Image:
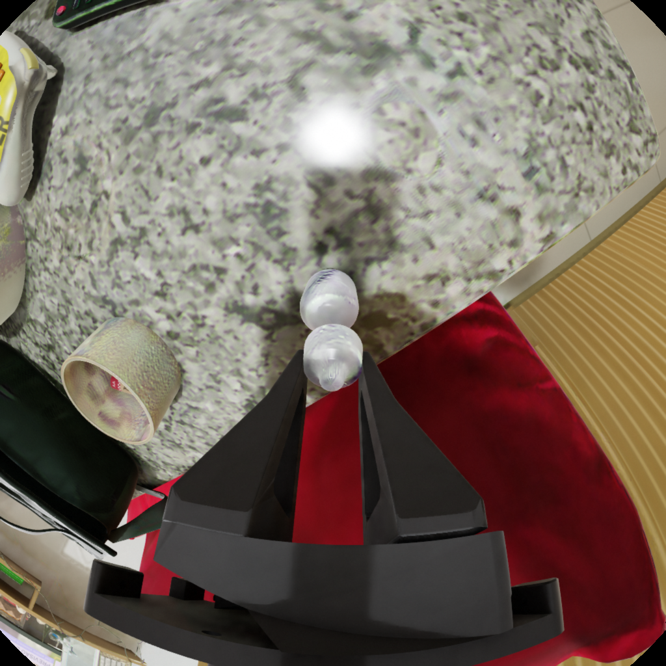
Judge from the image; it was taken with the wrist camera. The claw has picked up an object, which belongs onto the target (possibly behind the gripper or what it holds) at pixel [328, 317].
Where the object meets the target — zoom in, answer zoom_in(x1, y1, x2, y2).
zoom_in(270, 250, 440, 420)
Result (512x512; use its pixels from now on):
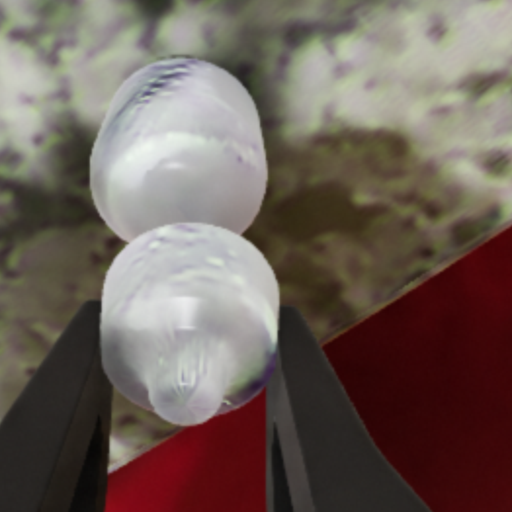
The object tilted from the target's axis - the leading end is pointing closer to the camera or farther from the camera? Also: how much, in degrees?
closer, 3 degrees
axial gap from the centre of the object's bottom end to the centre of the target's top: 27 mm
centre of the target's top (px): [175, 204]
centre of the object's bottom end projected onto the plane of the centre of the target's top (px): [197, 193]
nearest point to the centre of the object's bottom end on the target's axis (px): [164, 304]
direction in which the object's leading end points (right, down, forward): [0.03, -0.58, 0.81]
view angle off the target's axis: 30 degrees
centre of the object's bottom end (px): [191, 291]
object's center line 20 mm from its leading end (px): [185, 399]
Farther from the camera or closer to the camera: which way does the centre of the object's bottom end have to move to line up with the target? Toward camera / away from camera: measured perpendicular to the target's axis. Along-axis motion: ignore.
farther
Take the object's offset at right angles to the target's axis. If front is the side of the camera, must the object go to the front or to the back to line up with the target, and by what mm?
To the back, 2 mm.
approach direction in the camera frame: [0.04, -0.53, 0.84]
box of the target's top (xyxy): [121, 156, 228, 250]
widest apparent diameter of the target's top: 108 px
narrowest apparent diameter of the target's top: 93 px
